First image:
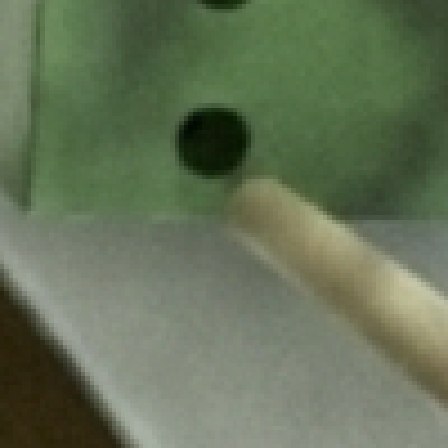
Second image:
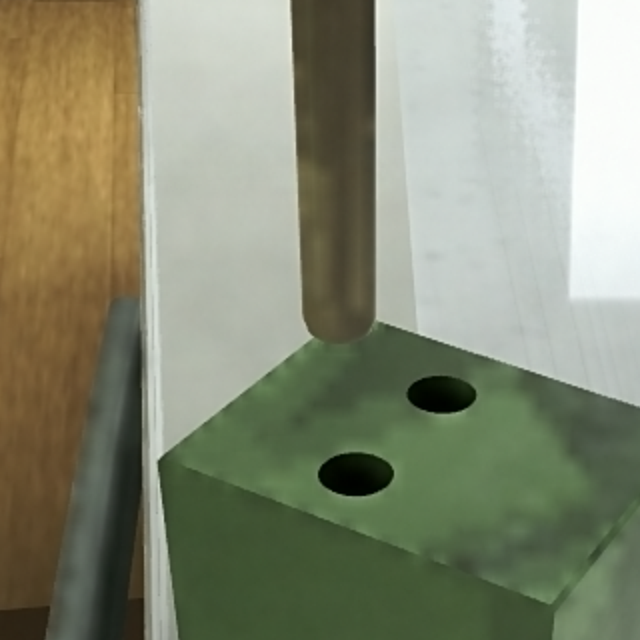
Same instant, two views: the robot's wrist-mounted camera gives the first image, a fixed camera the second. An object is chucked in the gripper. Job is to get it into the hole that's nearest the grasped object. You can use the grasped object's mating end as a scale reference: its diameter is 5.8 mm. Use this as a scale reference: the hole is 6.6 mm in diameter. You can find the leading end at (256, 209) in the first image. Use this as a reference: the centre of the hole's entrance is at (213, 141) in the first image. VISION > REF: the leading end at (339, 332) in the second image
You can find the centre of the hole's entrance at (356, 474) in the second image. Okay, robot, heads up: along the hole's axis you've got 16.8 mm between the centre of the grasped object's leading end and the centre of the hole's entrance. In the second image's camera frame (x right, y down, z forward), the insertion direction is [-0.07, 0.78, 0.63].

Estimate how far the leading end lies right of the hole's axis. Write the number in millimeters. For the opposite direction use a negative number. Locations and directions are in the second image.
-1
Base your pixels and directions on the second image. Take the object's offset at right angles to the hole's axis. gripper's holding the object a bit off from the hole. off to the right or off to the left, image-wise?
to the left
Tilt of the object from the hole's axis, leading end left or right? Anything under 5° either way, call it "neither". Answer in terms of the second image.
neither
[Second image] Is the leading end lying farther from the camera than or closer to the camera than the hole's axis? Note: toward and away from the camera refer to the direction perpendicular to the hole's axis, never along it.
closer
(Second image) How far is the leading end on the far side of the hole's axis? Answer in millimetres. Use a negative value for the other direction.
-4
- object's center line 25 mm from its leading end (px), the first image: (316, 252)
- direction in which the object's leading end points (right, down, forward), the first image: [-0.34, -0.03, 0.94]
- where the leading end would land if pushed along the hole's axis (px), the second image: (344, 499)
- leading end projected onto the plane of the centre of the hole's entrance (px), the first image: (223, 182)
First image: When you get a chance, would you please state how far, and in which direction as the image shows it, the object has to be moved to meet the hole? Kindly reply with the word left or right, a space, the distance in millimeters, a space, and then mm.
left 1 mm
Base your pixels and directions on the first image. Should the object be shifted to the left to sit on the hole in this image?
Yes
